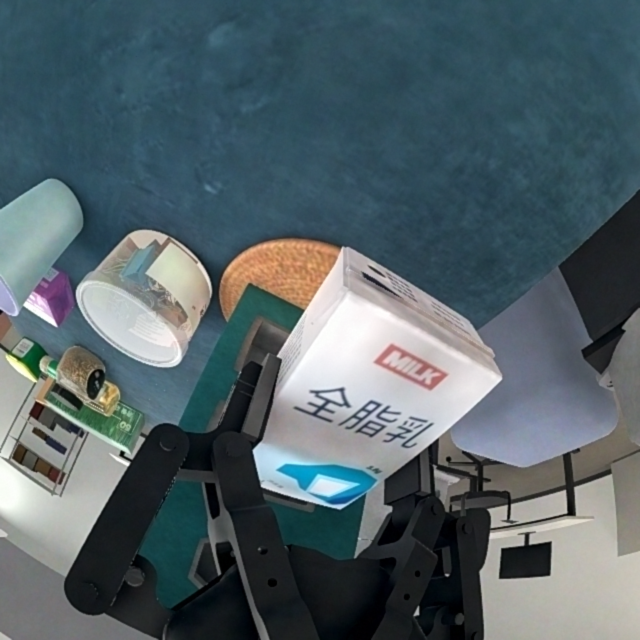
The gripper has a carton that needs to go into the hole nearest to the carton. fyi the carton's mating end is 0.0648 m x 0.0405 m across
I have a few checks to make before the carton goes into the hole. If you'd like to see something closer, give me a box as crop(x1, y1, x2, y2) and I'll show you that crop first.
crop(150, 270, 480, 600)
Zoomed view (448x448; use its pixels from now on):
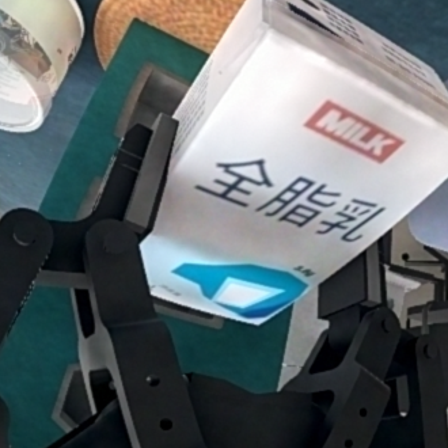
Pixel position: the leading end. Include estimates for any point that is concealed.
[189, 261]
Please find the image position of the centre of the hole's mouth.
[156, 255]
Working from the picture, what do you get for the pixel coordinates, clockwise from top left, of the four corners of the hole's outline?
[101, 184], [233, 238], [213, 322], [67, 271]
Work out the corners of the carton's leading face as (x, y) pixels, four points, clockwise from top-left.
[125, 193], [260, 246], [258, 328], [100, 276]
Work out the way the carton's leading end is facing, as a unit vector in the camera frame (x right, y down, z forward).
[-0.49, 0.74, 0.47]
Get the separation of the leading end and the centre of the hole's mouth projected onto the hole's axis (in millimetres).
20.7
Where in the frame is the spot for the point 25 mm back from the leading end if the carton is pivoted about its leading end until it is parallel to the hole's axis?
[216, 251]
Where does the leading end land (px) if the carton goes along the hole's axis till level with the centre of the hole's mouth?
[172, 268]
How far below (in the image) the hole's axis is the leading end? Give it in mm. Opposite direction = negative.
+7.9
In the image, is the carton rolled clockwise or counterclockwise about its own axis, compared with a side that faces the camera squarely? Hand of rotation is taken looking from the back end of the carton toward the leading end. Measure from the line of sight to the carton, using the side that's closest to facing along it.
counterclockwise
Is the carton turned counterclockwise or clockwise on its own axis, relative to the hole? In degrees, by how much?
0 deg
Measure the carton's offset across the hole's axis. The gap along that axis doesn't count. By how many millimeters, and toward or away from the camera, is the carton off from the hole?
4.2 mm away from the camera.
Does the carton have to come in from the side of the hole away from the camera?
Yes
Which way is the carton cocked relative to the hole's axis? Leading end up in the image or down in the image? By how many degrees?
14 deg down
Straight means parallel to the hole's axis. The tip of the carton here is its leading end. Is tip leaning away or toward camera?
toward
